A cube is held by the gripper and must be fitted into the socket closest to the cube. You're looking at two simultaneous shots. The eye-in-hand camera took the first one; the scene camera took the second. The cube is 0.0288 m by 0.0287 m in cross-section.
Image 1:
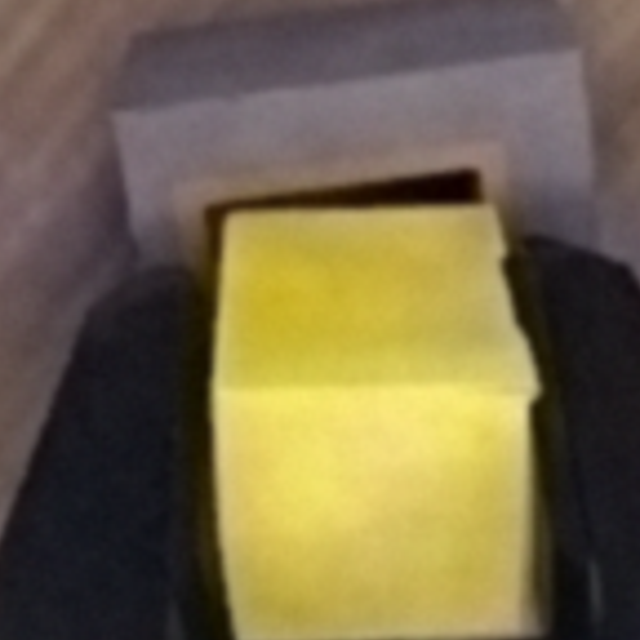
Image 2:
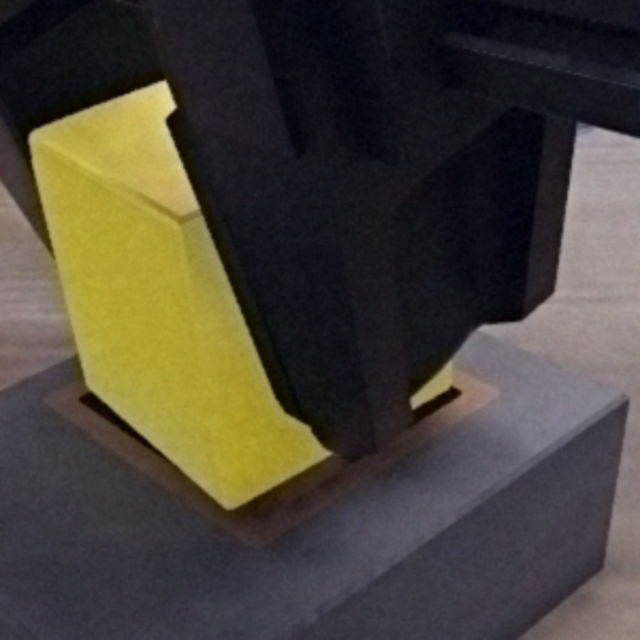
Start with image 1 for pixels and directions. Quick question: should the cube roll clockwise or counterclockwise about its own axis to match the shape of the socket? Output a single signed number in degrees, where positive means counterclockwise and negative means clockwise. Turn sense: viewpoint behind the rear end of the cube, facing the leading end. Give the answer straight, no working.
7
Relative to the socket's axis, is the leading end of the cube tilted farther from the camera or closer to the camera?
closer
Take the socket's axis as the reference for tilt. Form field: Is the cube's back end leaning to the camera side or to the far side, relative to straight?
The back end leans 4° to the far side.
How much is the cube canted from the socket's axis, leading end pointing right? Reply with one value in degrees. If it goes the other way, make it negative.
1
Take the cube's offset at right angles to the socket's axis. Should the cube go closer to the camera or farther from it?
Closer
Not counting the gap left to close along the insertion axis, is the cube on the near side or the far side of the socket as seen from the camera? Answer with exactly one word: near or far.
far
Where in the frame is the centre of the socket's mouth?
(358, 308)
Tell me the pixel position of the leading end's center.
(361, 319)
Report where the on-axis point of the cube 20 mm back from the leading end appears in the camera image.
(370, 442)
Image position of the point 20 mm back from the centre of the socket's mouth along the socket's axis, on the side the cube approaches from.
(368, 416)
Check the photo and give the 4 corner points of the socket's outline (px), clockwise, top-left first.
(201, 204), (479, 167), (506, 406), (243, 442)
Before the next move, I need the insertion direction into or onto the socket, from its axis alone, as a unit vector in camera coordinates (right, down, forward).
[-0.04, -0.30, 0.95]
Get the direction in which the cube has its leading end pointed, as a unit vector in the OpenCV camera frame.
[-0.04, -0.37, 0.93]
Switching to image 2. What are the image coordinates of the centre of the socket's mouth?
(267, 395)
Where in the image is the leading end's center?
(263, 389)
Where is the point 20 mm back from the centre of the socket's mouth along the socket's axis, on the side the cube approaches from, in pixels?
(258, 228)
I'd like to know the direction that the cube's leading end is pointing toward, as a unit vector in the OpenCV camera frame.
[0.13, 0.80, 0.58]
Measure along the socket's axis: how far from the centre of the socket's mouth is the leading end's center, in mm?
1.2 mm
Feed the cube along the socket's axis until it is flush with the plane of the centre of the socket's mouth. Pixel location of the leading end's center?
(263, 398)
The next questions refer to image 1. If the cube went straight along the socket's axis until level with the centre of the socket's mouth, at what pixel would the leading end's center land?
(360, 313)
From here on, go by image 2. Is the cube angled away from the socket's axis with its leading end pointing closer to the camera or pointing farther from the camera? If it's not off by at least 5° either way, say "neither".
neither
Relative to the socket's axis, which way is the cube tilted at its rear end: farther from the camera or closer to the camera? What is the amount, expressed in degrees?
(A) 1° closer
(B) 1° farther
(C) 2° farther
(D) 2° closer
D
